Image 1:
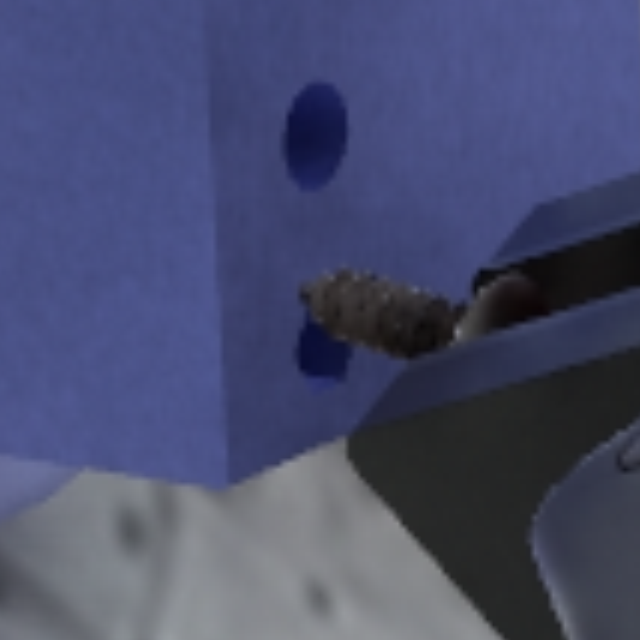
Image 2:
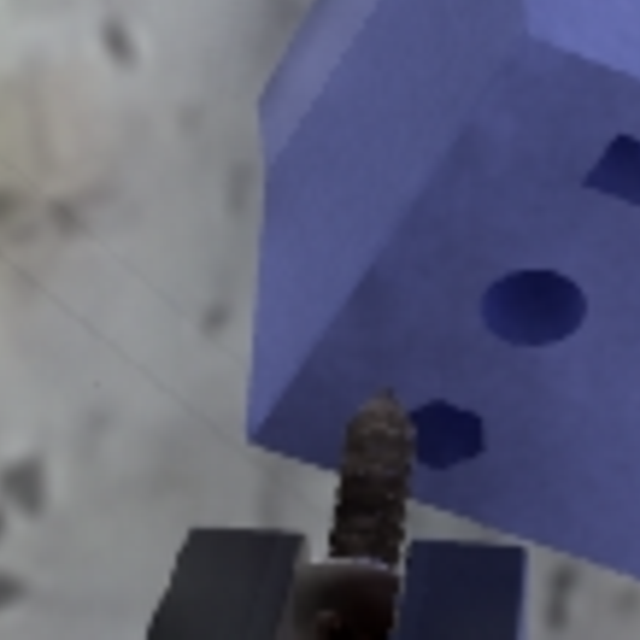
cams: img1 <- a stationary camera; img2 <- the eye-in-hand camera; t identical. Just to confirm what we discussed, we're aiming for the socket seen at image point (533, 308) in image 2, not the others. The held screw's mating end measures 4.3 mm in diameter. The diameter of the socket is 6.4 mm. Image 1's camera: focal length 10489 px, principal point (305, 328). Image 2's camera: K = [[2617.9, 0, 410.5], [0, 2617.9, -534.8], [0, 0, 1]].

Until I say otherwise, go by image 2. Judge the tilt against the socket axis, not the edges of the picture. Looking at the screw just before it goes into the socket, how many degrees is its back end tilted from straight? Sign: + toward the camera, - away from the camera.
-4°

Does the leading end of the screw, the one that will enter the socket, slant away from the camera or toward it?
toward

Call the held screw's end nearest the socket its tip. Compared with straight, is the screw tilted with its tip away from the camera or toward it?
It's tilted with its tip toward the camera.

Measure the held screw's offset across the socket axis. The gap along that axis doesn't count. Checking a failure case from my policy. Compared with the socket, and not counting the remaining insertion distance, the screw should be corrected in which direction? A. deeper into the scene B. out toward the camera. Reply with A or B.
B

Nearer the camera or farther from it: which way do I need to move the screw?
Nearer the camera.

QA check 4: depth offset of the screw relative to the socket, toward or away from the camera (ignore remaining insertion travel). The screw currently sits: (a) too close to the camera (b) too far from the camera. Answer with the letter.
b

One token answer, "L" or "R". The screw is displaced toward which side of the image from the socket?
L

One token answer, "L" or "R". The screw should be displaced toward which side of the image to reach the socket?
R

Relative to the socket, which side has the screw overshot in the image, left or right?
Left

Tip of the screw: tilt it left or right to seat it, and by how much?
Left by 6°

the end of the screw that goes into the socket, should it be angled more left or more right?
left
